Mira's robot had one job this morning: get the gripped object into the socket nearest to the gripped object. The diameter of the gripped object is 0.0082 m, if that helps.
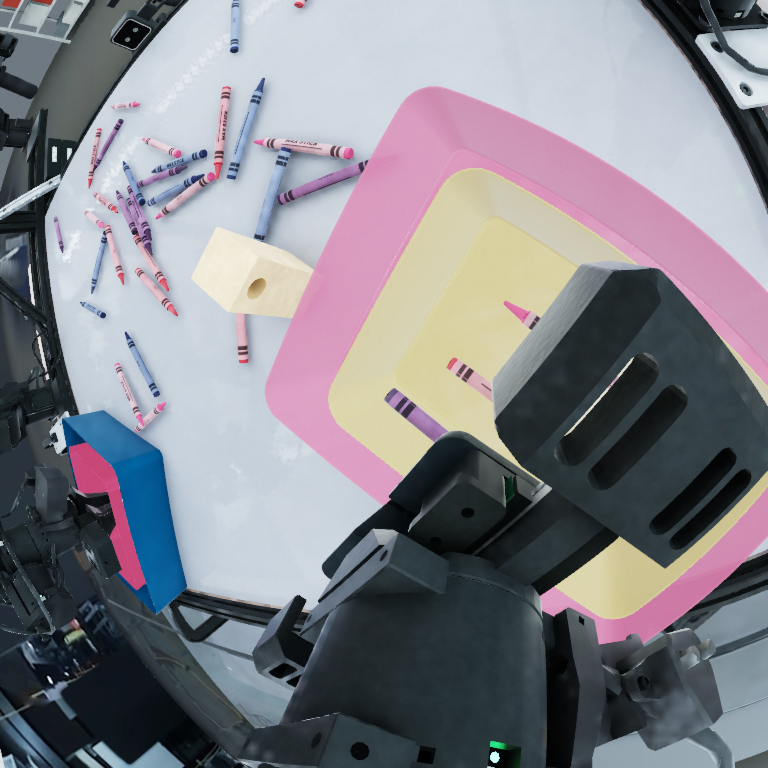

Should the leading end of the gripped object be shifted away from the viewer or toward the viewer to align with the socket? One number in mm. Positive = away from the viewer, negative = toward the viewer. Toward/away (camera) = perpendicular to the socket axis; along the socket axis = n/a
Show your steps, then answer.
Leading end at [388, 393], socket at [256, 288]
Gap along the axis ≈ 92.6 mm
Pushed straight in, it lands at [259, 291]
Its miss has a component of 3.6 px away from the viewer
Scale that way ≈ 1.04 px/mm
Offset = 3.6 / 1.04 = 3.5 mm
Answer: -3.5
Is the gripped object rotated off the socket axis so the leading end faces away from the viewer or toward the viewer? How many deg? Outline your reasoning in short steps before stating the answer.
If it were straight, the gripped object would be seen about 79° from end-on
It's seen about 82° from end-on
Its rear end leans 82 - 79 = 3° away from the viewer, so its leading end points toward the viewer
Answer: toward, 3°
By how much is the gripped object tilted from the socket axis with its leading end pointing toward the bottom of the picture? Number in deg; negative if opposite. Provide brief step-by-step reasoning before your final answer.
Leading end at [388, 393]
30 mm back along its center line: [438, 434]
If it were straight, that would be at [439, 433]
The difference has a component of 1.1 px toward the bottom of the picture
At about 2.17 px/mm, that's 1.1 / 2.17 = 0.5 mm
Its rear end leans asin(0.5 / 30) = 1° that way, so its leading end points toward the top of the picture
Answer: -1
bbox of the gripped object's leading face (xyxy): [383, 387, 394, 400]
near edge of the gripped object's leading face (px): [387, 393]
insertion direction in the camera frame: [-0.77, -0.61, 0.21]
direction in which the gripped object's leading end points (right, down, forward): [-0.76, -0.63, 0.16]
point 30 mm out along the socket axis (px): [293, 317]
